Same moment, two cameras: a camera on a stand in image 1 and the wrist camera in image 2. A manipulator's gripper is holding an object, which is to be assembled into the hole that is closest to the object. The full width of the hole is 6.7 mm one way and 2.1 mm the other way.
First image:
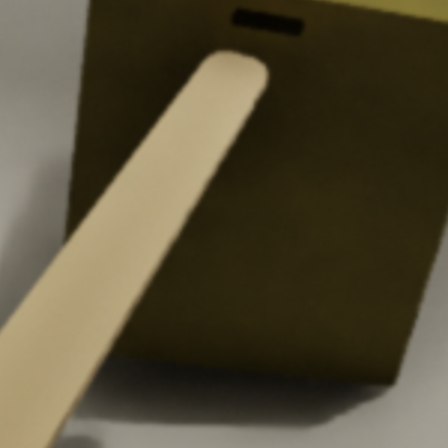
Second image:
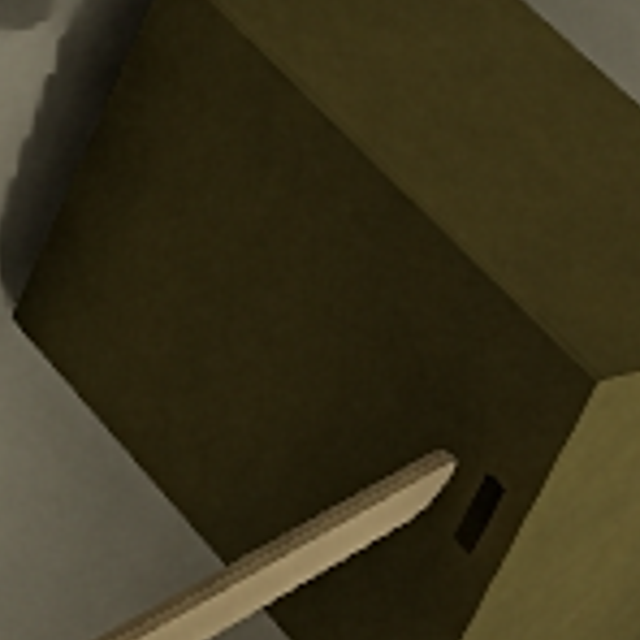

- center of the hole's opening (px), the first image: [267, 22]
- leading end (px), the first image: [243, 61]
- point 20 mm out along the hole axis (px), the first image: [225, 182]
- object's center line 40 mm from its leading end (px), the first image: [63, 330]
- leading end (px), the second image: [439, 475]
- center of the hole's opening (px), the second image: [479, 513]
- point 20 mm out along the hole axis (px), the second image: [290, 564]
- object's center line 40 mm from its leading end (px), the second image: [173, 627]
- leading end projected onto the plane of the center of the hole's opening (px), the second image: [458, 470]
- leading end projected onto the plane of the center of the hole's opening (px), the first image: [247, 46]
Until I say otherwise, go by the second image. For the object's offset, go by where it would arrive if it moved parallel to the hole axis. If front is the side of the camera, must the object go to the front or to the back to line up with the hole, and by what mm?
To the front, 1.0 mm.
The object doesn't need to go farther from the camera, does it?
No, it doesn't.
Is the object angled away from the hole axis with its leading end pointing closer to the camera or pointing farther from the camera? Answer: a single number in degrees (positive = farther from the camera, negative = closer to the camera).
16
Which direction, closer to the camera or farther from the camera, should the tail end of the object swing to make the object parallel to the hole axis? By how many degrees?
farther, 16 degrees
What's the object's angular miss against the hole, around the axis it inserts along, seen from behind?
4 degrees clockwise
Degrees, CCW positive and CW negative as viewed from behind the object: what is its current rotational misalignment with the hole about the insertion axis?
-4°
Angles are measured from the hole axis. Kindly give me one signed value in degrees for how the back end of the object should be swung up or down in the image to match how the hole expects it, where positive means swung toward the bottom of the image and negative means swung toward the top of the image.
-7°
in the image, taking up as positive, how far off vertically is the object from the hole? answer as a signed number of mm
+3.4 mm
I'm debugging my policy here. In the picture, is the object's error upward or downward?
Upward
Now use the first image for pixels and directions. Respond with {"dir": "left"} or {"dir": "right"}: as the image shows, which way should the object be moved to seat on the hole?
{"dir": "right"}
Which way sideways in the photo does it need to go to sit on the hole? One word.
right
